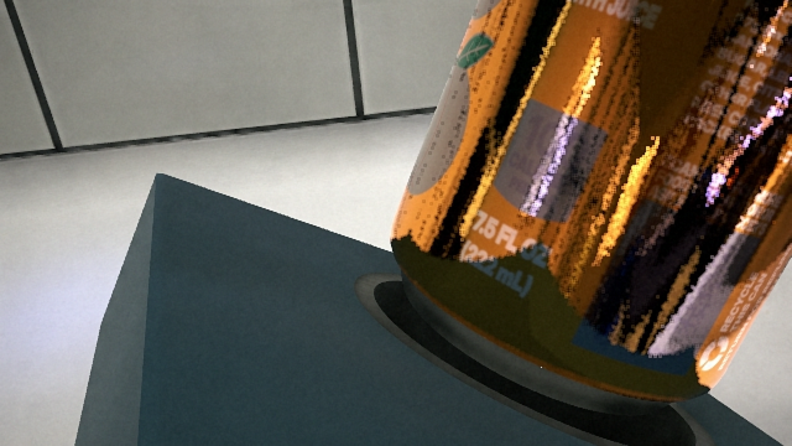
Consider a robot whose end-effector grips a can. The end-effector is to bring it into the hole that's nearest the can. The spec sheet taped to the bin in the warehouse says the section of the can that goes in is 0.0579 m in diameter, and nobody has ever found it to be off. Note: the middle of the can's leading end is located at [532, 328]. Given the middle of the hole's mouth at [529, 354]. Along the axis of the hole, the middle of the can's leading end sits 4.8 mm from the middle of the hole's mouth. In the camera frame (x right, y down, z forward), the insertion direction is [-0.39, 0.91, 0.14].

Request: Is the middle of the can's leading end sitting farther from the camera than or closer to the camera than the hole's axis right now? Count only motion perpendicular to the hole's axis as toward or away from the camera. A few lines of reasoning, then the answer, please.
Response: Leading end at [532, 328], hole at [529, 354]
Gap along the axis ≈ 4.8 mm
Pushed straight in, it lands at [521, 353]
Its miss has a component of 2.7 px closer to the camera
Scale that way ≈ 1.3 px/mm
Offset = 2.7 / 1.3 = 2.1 mm
Answer: Closer

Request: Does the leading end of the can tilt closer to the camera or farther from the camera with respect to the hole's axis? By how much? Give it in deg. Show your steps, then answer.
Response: If it were straight, the can would be seen about 79° from end-on
It's seen about 70° from end-on
Its tail end leans 79 - 70 = 9° closer to the camera, so its leading end points farther from the camera
Answer: 9° farther
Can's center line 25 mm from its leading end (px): [594, 196]
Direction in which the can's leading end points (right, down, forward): [-0.35, 0.89, 0.29]
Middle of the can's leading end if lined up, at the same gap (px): [541, 329]
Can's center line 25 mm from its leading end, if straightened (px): [594, 193]
